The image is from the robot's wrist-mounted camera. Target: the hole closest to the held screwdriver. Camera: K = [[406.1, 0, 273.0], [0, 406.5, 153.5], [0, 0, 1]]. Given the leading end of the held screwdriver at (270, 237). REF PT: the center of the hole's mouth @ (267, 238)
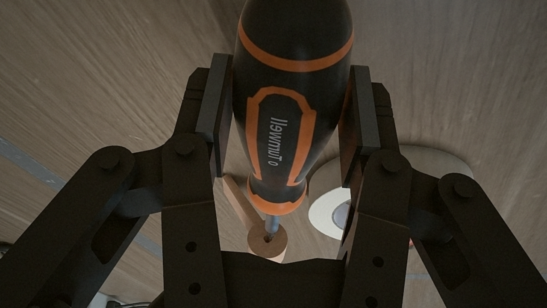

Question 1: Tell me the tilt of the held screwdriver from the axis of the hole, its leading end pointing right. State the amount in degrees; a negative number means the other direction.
1
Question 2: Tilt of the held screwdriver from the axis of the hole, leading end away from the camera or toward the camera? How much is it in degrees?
1° away
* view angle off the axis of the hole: 20°
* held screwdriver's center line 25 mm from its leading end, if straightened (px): (272, 223)
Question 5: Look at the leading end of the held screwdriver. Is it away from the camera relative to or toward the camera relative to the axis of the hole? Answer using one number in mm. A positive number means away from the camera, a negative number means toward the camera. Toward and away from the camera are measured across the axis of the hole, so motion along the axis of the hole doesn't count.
-1.6
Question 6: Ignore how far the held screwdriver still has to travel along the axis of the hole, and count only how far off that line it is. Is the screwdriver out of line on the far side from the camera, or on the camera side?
On the camera side, 1.6 mm.
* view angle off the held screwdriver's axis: 20°
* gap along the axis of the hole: 6.8 mm
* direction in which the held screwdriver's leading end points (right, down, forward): [-0.05, 0.52, 0.86]
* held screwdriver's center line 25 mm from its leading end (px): (272, 223)
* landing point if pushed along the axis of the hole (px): (269, 241)
